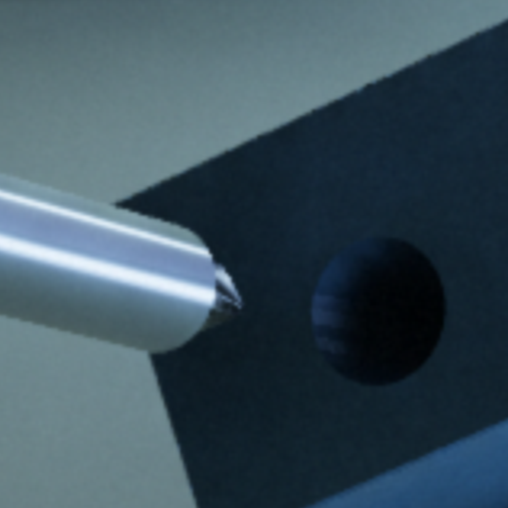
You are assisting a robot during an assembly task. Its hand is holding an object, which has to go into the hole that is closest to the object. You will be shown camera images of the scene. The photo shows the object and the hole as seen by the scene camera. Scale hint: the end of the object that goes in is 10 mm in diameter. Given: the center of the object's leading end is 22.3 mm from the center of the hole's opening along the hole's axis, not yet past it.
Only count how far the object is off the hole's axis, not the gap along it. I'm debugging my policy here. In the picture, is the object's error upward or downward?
Downward
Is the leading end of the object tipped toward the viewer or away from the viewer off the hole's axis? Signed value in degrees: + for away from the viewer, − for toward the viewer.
-4
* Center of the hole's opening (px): (378, 310)
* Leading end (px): (239, 309)
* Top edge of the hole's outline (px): (392, 237)
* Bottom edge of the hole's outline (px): (363, 384)
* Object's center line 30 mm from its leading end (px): (26, 251)
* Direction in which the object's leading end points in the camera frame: [0.46, 0.18, 0.87]
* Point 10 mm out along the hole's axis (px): (322, 300)
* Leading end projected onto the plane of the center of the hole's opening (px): (366, 333)
